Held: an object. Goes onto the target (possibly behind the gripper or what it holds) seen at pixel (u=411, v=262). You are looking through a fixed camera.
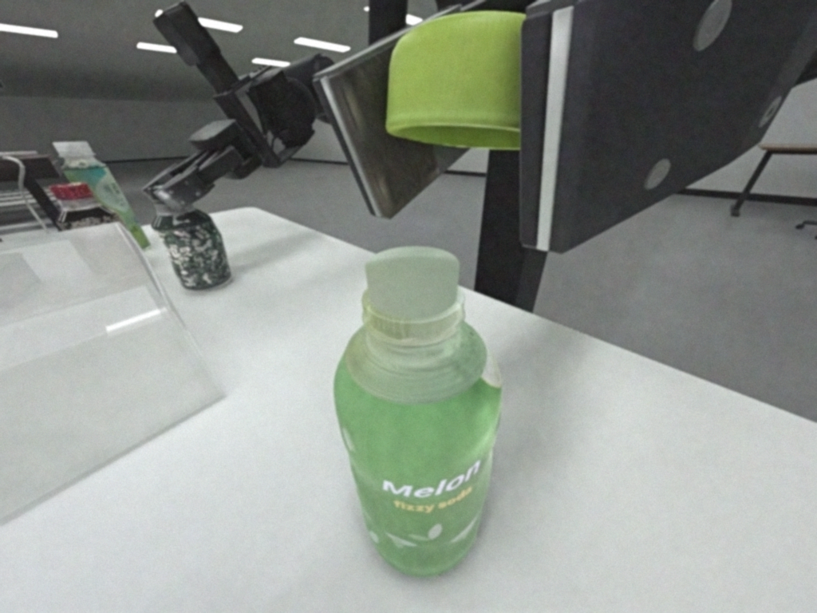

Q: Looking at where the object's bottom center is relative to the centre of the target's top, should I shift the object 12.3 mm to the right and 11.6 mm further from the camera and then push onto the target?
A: No. That move goes the wrong way. Tilt the object's tail end 5.7 degrees to the left and 7.4 degrees nearer to the camera, pivoting on its bottom. Move the object 12.3 mm to the left and 11.6 mm further from the camera. Then push it straight on.
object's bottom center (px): (471, 139)
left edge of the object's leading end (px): (386, 132)
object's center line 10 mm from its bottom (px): (482, 68)
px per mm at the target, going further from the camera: 1.5
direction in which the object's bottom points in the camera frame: [-0.08, 0.90, 0.43]
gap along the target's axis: 29.2 mm
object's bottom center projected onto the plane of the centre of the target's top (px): (459, 282)
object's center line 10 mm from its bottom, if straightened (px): (477, 66)
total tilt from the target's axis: 9.3 degrees
